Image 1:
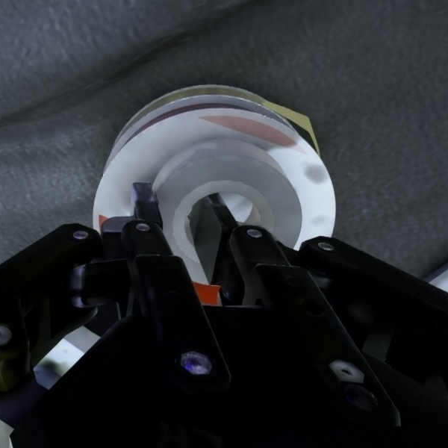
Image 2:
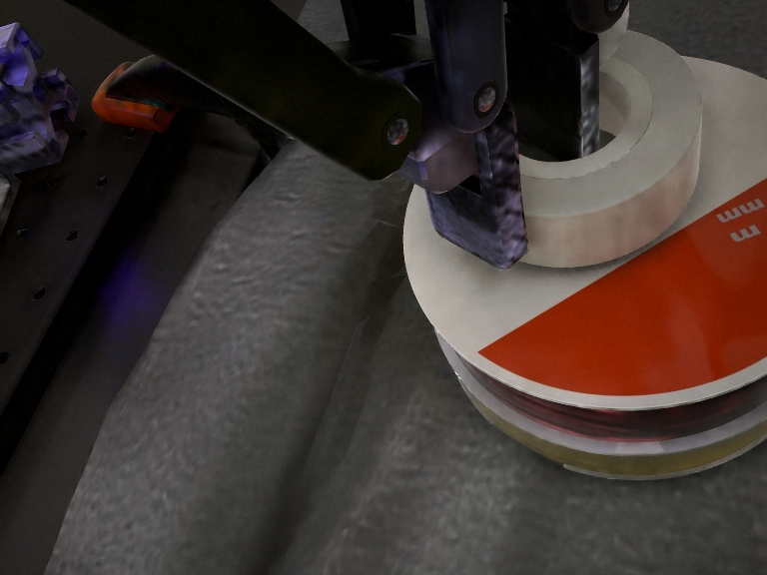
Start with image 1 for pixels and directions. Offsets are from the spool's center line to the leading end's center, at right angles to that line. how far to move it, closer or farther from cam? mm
farther, 11 mm
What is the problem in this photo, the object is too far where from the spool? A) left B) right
B
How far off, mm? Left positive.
-6 mm
